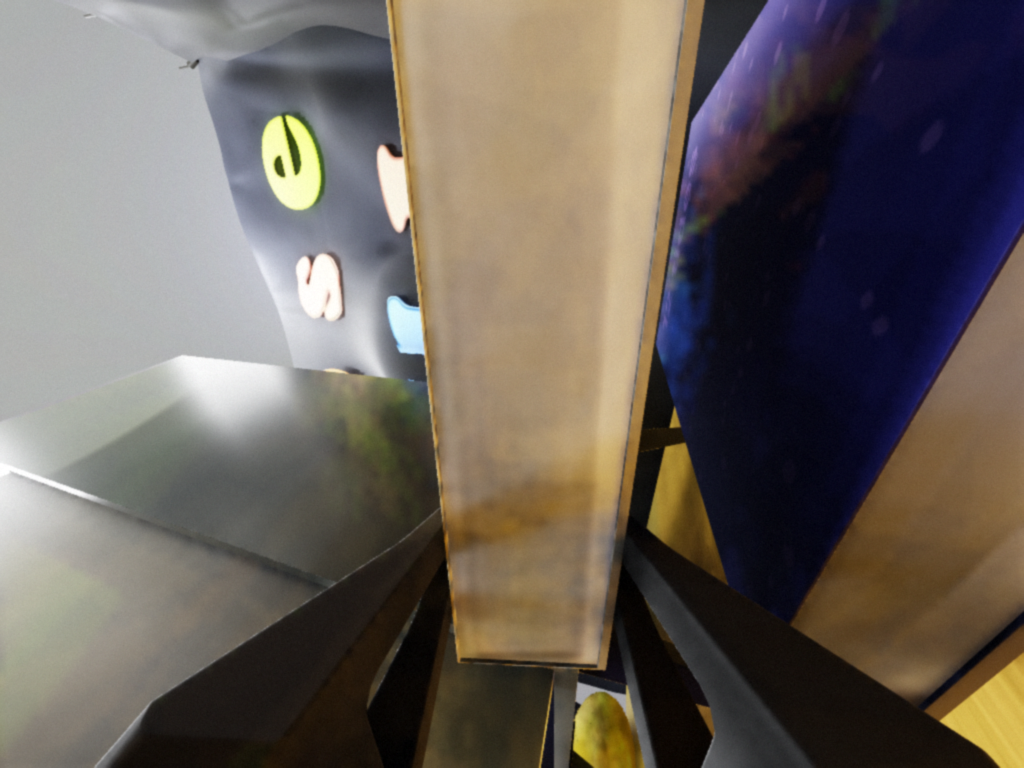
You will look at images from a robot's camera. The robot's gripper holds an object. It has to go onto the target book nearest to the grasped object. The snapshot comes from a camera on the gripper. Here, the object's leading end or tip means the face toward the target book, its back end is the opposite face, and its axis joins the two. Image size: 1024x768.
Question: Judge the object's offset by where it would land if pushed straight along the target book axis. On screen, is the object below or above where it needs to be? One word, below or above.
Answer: below
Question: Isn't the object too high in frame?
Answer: No
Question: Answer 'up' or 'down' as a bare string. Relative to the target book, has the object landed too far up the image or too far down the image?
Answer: down
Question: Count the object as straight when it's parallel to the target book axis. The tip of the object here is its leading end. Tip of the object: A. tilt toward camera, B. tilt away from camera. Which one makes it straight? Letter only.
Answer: A
